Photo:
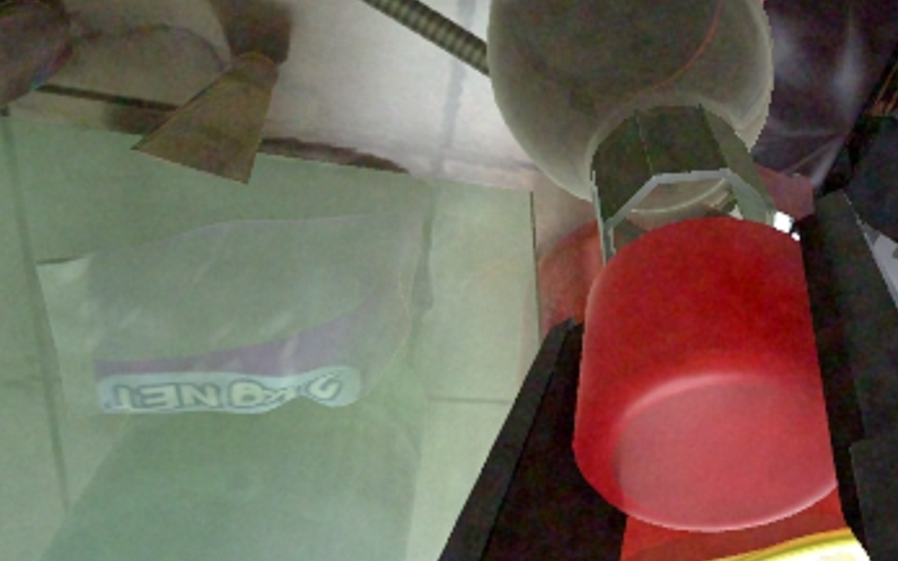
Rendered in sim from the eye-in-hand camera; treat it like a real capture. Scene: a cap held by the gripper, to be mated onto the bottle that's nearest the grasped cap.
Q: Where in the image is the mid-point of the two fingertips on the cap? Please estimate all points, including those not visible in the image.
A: (718, 312)

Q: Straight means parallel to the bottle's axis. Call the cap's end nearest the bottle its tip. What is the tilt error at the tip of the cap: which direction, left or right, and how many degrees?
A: Right, 8.5°

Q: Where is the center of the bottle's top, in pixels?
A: (691, 245)

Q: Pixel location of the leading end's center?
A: (710, 304)

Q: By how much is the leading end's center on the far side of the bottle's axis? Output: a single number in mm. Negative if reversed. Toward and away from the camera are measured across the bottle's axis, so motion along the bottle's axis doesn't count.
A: 1.5

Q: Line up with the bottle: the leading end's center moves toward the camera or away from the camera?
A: Toward

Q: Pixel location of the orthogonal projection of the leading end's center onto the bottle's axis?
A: (707, 296)

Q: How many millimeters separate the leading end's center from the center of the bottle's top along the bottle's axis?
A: 11.1 mm

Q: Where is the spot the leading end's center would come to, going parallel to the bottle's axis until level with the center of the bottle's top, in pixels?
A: (693, 254)
